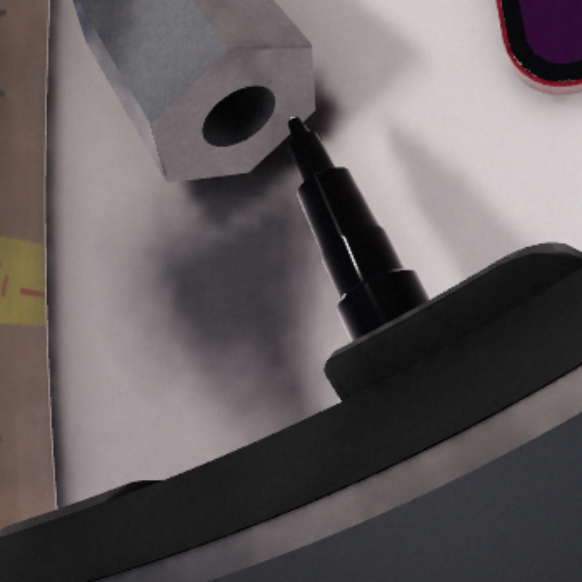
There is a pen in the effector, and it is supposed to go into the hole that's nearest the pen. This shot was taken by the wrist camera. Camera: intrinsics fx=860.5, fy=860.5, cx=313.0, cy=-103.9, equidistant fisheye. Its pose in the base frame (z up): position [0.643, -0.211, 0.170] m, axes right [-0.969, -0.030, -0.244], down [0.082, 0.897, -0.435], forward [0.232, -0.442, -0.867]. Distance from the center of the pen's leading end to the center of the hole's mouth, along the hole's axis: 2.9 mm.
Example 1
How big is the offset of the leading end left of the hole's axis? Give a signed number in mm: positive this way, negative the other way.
-7.6

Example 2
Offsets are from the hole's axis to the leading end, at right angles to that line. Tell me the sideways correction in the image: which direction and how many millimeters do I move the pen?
Left, 7.6 mm
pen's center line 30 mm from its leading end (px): (359, 256)

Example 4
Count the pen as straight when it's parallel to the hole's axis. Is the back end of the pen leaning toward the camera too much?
No

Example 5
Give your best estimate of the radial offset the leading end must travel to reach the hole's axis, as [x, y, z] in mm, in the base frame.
[6.2, 3.3, 6.3]

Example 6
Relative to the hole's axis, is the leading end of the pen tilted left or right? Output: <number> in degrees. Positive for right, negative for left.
11

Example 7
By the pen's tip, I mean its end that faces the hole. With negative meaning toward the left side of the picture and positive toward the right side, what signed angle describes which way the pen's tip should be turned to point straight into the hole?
-11°
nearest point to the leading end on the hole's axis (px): (247, 127)
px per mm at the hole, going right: 5.6
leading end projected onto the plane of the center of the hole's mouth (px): (283, 106)

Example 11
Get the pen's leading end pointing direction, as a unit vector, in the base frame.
[0.47, -0.85, -0.22]

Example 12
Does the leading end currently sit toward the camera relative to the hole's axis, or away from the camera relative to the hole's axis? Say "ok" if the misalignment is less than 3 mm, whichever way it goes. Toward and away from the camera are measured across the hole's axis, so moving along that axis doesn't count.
away

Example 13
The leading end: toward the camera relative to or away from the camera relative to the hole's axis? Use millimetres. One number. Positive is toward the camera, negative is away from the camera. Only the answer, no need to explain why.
-5.6
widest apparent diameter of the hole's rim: 82 px
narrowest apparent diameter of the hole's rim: 47 px
